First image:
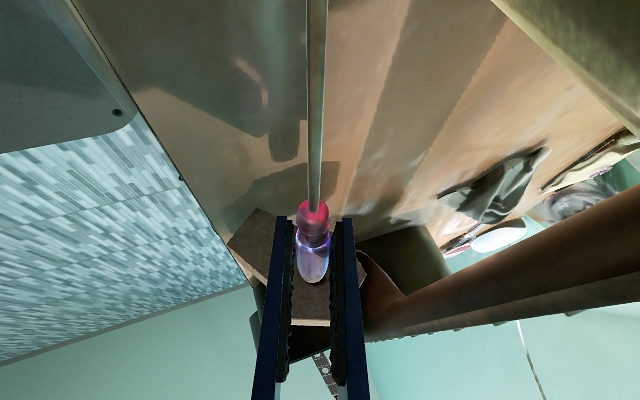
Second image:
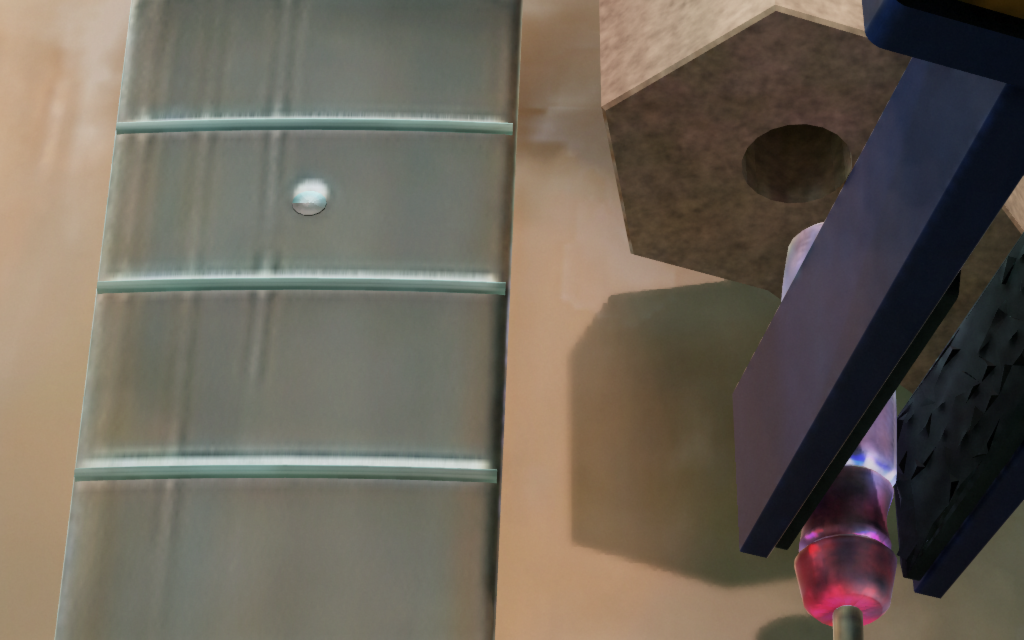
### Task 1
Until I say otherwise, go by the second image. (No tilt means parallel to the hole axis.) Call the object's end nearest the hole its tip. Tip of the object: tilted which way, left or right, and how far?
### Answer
2° to the right

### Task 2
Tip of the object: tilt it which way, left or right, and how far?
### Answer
2° to the left

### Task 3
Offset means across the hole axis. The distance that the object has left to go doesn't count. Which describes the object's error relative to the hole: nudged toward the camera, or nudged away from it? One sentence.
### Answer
It's nudged toward the camera.

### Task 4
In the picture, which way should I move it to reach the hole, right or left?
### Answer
left

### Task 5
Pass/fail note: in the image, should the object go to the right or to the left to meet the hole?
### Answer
To the left

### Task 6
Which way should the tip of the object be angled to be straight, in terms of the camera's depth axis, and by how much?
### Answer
Away from the camera, 8°

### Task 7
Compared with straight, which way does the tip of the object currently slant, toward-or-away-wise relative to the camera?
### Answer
Toward the camera
